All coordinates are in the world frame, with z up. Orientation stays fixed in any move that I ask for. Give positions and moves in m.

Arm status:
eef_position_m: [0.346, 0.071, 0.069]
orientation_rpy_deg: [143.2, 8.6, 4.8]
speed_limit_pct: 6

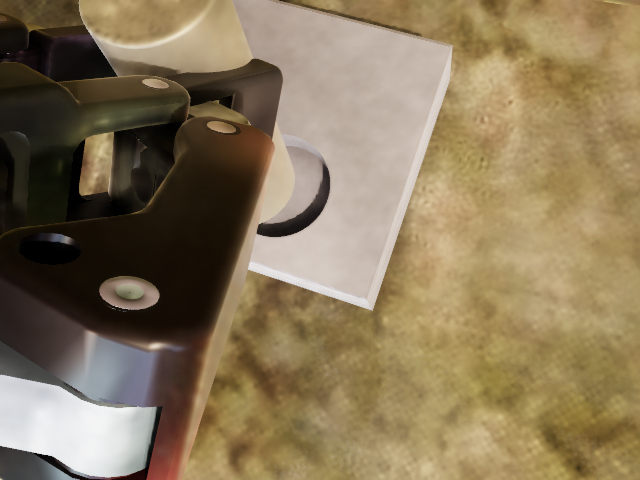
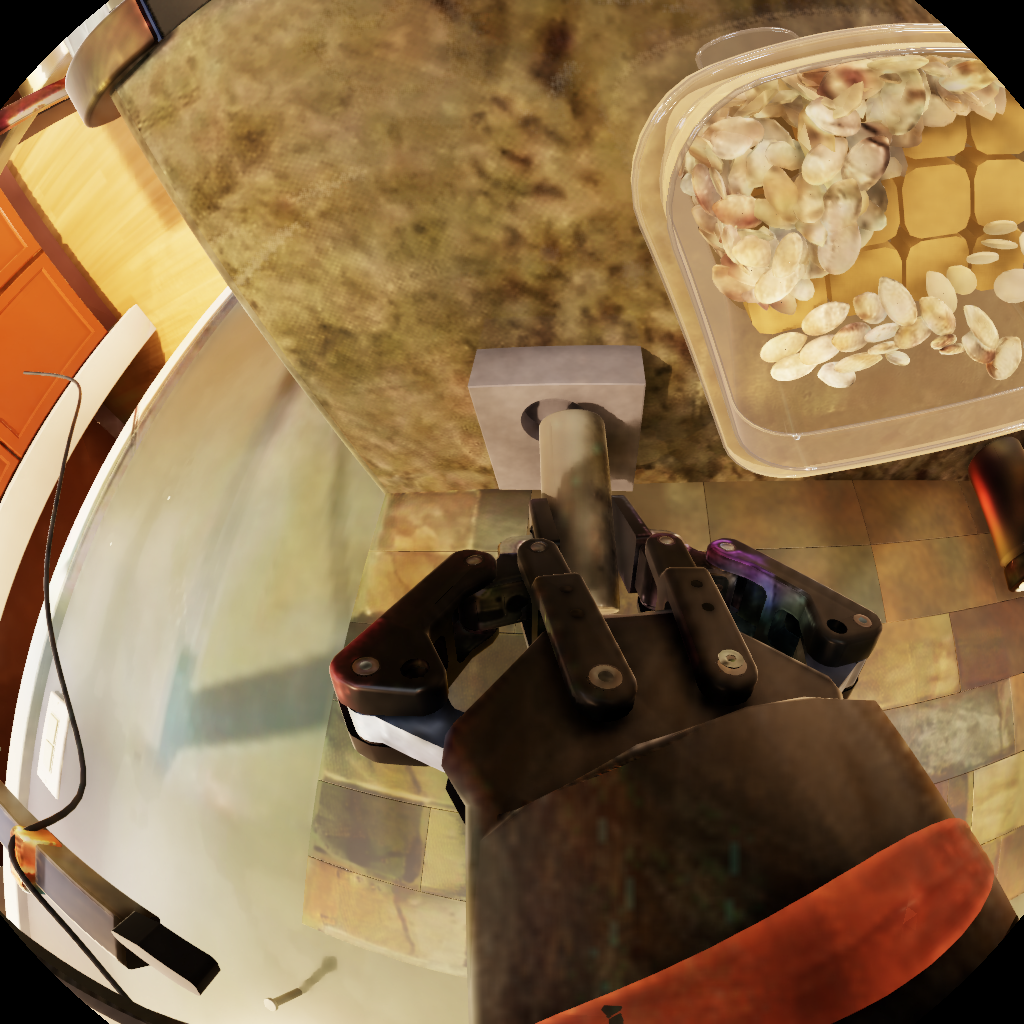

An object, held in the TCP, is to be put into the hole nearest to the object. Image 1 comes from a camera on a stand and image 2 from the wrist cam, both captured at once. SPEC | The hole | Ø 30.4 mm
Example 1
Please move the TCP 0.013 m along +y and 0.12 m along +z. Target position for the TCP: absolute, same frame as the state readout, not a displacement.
[0.346, 0.084, 0.189]
